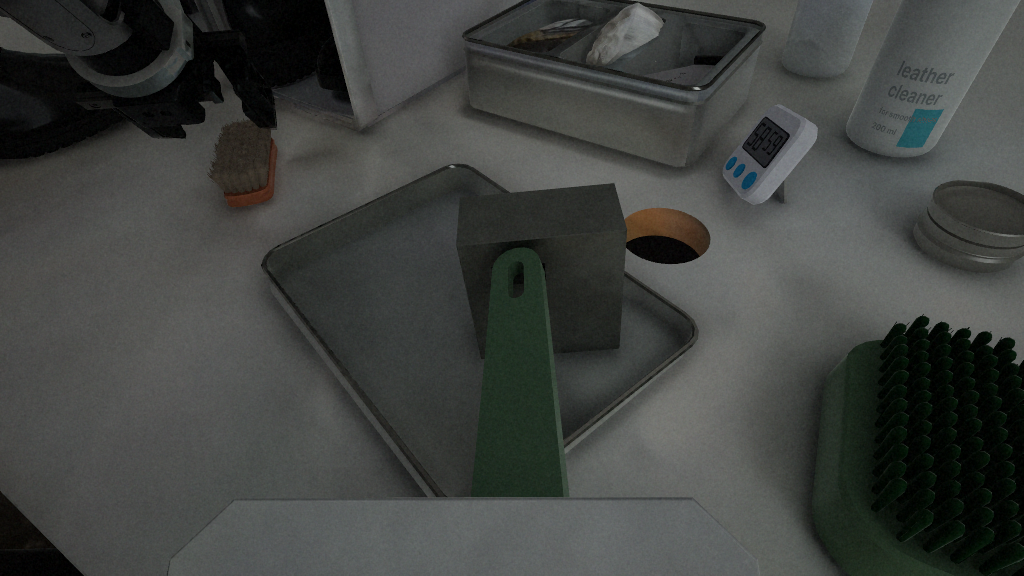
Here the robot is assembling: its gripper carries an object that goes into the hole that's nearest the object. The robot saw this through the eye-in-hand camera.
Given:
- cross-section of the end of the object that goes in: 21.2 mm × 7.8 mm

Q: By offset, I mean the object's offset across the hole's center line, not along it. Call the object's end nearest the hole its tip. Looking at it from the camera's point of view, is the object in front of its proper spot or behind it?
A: front
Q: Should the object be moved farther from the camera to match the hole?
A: Yes
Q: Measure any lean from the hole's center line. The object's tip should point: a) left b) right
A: a
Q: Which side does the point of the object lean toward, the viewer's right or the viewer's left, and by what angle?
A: The viewer's right, 2°
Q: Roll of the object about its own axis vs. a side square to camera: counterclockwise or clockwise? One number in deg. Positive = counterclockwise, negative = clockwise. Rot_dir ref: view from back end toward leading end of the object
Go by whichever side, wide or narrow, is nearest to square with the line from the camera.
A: 16
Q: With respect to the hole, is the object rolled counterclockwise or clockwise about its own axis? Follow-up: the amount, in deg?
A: counterclockwise, 11°
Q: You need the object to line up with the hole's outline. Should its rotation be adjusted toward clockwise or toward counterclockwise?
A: It should be adjusted toward clockwise.
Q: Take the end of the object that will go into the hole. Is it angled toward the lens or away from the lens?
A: Toward the lens
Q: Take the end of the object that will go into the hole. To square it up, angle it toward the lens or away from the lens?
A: Away from the lens
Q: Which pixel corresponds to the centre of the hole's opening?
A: (517, 274)
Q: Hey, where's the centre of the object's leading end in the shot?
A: (518, 253)
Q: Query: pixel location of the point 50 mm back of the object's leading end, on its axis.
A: (518, 349)
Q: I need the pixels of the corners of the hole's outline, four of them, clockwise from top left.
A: (488, 267), (544, 262), (546, 282), (491, 286)
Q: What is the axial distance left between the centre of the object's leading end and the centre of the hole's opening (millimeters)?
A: 2.3 mm
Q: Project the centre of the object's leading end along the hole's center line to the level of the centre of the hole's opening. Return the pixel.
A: (518, 250)
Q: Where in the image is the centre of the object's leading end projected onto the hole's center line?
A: (517, 278)
